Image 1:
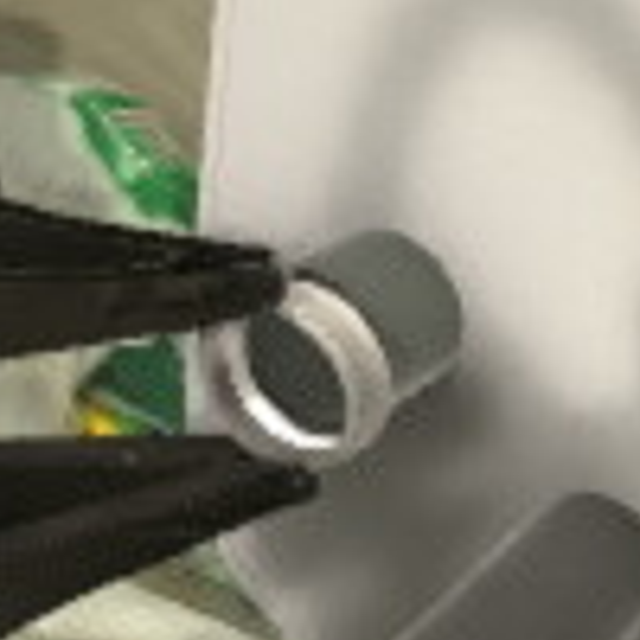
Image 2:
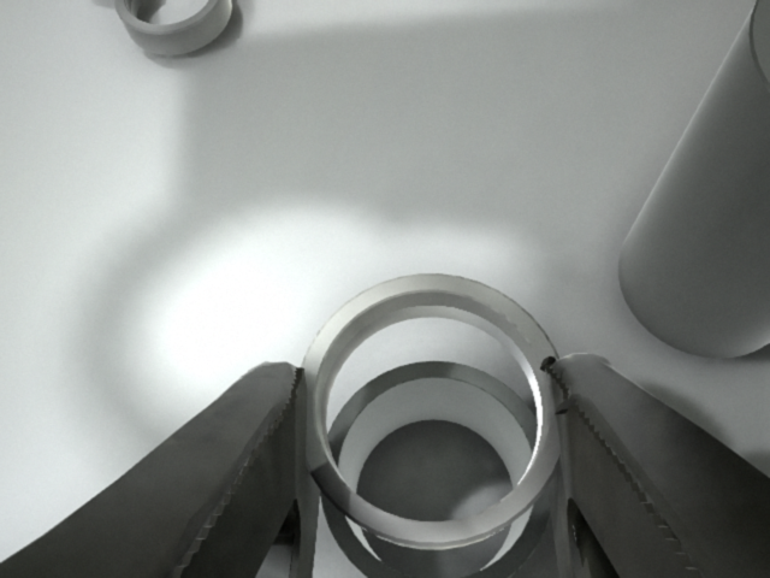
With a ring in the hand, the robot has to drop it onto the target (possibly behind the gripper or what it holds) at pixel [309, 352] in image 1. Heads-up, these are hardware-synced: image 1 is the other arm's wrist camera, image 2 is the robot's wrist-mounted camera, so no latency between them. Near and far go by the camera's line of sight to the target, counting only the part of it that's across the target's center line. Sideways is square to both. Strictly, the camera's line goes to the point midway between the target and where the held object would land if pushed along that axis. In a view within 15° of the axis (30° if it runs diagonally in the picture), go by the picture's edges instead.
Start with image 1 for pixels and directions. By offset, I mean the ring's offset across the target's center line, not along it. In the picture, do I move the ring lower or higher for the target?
Move it higher in the picture.

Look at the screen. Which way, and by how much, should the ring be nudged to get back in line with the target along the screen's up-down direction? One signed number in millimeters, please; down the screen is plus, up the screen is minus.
-2.1 mm

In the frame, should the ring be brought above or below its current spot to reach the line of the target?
Above

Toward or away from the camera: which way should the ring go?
Away from the camera

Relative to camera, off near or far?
Near

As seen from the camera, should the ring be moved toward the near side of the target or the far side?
far
